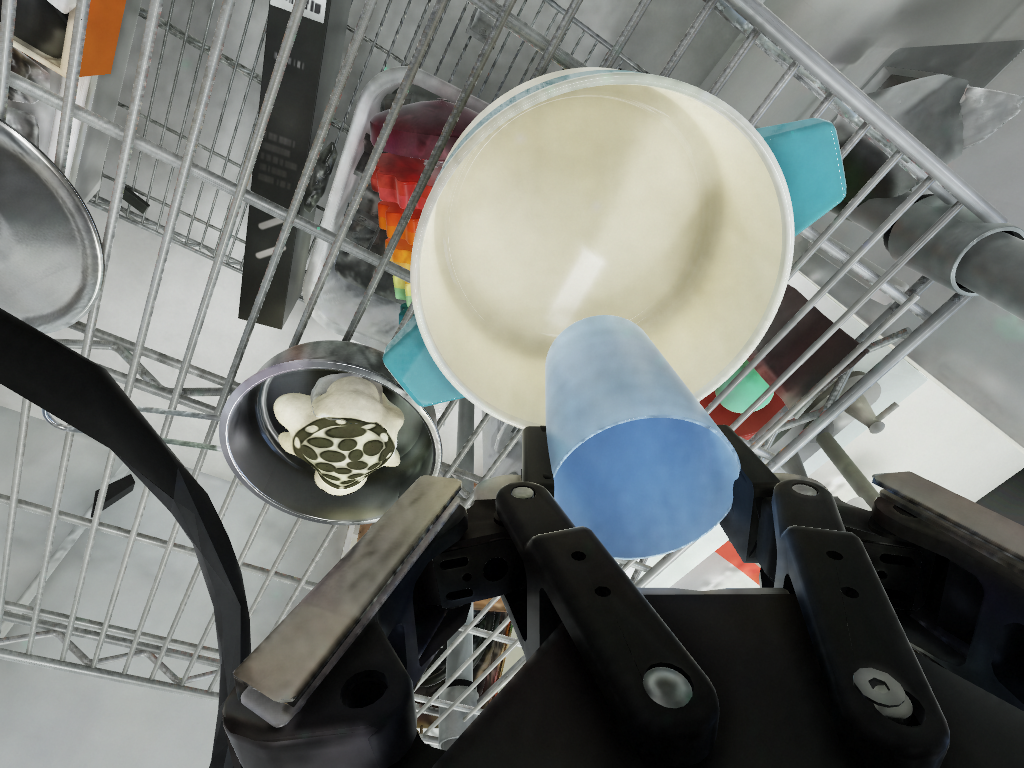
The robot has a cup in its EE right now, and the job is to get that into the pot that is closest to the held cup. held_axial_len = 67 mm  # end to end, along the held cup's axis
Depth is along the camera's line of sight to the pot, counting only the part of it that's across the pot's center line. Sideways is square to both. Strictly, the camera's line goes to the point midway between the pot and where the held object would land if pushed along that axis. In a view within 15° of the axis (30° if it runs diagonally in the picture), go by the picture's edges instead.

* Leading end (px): [598, 362]
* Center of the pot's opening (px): [602, 291]
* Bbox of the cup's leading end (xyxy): [545, 313, 652, 405]
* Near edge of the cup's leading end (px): [580, 317]
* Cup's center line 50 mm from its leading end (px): [629, 453]
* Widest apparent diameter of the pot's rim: 383 px
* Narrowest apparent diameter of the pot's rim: 334 px
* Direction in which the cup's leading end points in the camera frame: [-0.04, -0.54, 0.84]
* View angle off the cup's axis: 32 degrees
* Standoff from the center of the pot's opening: 1.1 mm
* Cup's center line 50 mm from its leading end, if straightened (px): [631, 457]
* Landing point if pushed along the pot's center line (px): [597, 360]
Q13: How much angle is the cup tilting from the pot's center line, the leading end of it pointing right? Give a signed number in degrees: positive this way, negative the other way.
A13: 0
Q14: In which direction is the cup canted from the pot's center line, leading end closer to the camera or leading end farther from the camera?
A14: Farther
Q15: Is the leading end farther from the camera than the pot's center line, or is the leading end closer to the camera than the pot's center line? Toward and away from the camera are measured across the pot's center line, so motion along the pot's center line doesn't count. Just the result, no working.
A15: Farther
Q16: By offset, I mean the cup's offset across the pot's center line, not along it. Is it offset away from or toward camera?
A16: Away
